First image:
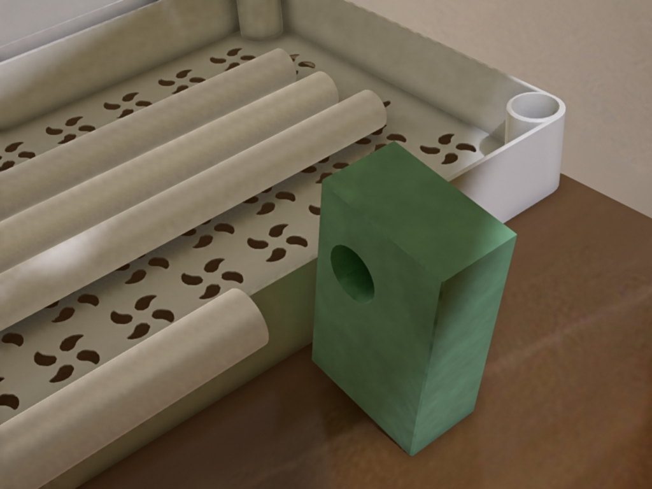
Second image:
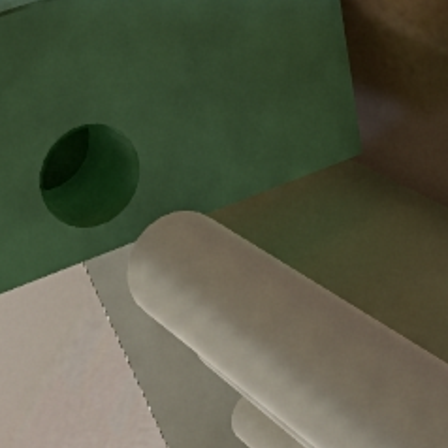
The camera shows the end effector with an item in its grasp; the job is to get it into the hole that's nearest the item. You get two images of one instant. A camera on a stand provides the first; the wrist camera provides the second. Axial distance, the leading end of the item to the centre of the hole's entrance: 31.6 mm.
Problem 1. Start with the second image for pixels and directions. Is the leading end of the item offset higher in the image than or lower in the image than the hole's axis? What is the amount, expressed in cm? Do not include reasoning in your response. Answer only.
0.53 cm lower
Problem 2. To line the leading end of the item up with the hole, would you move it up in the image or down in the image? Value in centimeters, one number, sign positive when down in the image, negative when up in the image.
-0.53
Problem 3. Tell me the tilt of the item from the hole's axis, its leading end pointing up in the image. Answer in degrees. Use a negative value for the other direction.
0
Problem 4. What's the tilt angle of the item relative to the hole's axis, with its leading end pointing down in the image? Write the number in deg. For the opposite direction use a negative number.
0
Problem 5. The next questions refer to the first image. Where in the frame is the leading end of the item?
[248, 317]
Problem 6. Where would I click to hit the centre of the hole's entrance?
[352, 274]
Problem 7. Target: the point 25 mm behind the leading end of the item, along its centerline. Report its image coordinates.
[169, 365]
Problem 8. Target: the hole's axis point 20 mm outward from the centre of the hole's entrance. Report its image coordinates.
[295, 308]
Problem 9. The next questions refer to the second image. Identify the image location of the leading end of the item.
[178, 265]
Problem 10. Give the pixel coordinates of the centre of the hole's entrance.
[90, 176]
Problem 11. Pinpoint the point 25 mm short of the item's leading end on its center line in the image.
[260, 322]
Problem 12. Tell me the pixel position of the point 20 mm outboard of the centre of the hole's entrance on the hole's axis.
[140, 210]
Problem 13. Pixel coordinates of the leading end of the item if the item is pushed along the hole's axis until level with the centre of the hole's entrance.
[96, 205]
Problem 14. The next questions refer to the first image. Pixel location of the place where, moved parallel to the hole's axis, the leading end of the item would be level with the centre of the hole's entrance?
[339, 262]
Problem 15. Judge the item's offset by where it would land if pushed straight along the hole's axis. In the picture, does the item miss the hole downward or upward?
It misses upward in the picture.
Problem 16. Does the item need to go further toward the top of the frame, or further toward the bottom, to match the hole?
Further toward the bottom
